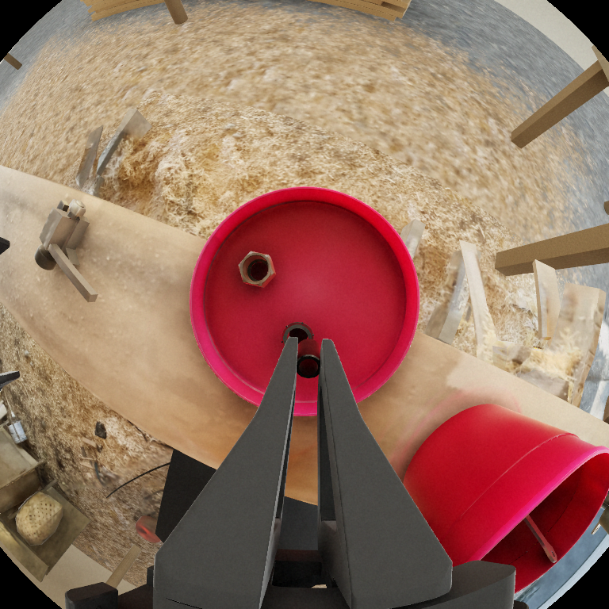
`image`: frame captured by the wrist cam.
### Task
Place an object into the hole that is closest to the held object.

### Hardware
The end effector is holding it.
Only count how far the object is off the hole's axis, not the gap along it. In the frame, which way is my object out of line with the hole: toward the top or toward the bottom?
bottom
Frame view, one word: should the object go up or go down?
up
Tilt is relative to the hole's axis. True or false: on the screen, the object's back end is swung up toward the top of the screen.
False
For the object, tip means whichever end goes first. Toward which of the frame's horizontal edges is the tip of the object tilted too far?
Toward the top edge
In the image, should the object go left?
Yes
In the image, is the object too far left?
No
